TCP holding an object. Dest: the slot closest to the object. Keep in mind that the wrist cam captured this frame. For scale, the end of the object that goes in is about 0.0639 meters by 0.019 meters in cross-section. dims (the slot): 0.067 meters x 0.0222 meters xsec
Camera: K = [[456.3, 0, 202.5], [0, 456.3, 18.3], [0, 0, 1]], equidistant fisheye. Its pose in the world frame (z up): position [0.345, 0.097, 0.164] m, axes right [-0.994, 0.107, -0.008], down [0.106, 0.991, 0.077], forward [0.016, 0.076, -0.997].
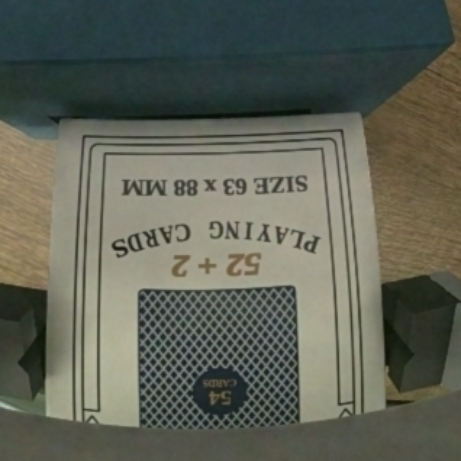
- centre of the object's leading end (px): (210,131)
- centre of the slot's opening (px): (189,125)
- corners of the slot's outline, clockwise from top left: (46,116), (330,107), (312,127), (73,134)
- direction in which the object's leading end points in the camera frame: [-0.01, -0.85, 0.53]
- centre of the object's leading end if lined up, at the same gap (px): (189,141)
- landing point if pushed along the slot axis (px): (210,112)

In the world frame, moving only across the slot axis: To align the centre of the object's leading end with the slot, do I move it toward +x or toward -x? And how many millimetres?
+x, 5.8 mm

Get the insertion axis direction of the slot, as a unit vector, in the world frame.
[-0.06, -0.86, -0.50]

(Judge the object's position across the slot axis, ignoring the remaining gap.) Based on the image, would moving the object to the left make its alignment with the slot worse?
No

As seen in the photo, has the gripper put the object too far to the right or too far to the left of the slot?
It has put it too far to the right.

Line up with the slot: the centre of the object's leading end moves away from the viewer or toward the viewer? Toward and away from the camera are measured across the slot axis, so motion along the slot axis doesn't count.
away

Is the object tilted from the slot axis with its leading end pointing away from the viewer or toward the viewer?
away

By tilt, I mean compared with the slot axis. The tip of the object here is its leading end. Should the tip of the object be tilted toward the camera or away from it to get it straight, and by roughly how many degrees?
Toward the camera, 6°

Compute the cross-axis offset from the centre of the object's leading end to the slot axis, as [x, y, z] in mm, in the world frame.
[5.8, 5.7, -10.5]
